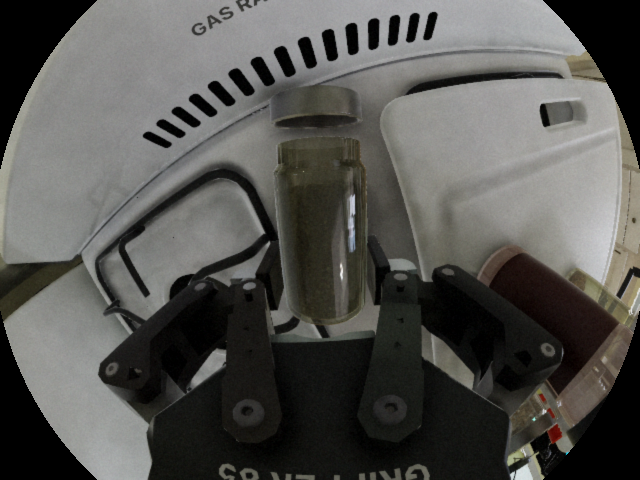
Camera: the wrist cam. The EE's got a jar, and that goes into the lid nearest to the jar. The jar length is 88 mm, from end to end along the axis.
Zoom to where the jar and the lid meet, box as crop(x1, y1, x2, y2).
crop(80, 30, 410, 360)
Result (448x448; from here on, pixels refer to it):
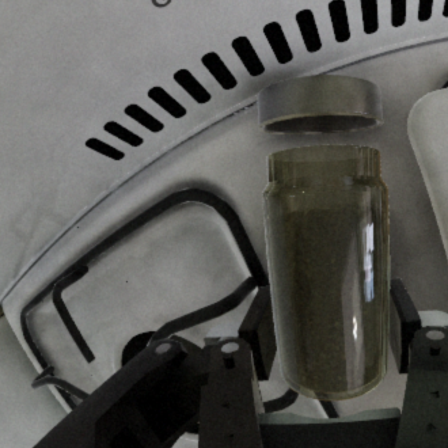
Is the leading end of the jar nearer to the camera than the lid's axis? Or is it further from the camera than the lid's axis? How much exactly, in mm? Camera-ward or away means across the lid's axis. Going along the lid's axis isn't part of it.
Hard to tell from this view: somewhere between 11 mm nearer and 3 mm further. A closer look or another angle would help.
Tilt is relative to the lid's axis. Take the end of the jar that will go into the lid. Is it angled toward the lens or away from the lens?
Away from the lens
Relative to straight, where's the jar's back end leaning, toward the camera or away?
It's leaning toward the camera.
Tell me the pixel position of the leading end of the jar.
(323, 154)
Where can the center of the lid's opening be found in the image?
(320, 125)
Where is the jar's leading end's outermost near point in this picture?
(322, 143)
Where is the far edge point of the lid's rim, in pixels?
(320, 132)
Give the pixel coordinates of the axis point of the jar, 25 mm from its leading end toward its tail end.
(326, 222)
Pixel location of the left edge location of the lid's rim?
(264, 130)
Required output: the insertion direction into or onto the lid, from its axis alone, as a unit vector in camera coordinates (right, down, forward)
[-0.06, -0.93, -0.36]
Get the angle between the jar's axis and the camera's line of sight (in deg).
81
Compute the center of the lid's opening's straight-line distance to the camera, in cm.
11.7 cm
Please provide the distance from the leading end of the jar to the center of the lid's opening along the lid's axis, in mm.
11
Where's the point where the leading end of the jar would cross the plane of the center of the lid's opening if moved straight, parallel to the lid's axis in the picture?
(321, 124)
